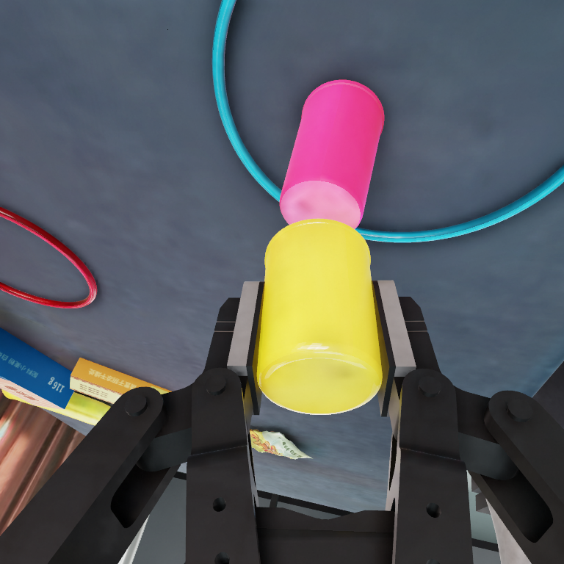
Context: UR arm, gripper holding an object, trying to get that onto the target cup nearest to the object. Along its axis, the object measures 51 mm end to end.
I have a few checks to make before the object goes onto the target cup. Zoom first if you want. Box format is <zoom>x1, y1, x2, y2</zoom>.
<zoom>160, 120, 460, 420</zoom>
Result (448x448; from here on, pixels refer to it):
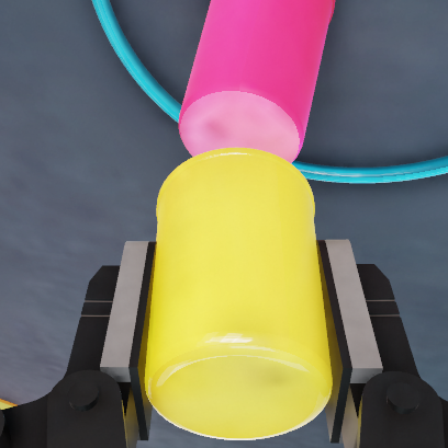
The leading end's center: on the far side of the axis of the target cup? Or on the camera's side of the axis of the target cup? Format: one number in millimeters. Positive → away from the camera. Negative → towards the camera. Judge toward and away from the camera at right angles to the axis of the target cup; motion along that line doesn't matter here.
+17
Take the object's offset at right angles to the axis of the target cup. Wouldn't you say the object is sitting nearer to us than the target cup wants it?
No
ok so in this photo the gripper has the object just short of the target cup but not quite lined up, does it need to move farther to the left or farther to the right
farther to the left
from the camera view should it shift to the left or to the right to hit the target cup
to the left
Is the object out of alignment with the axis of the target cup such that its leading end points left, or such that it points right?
left
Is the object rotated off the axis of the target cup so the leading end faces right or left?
left
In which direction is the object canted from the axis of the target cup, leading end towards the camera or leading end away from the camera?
away
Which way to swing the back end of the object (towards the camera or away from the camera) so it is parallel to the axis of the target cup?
away
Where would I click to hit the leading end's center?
(234, 209)
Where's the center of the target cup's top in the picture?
(238, 140)
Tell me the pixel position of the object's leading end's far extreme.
(223, 262)
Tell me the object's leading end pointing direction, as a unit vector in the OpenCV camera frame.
[0.05, -0.71, 0.70]
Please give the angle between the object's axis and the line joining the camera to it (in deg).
42 degrees
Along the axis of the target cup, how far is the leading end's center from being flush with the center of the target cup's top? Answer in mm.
6 mm
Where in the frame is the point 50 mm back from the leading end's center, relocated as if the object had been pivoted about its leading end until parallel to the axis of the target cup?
(189, 407)
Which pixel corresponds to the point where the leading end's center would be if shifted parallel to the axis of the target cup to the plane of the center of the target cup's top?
(239, 190)
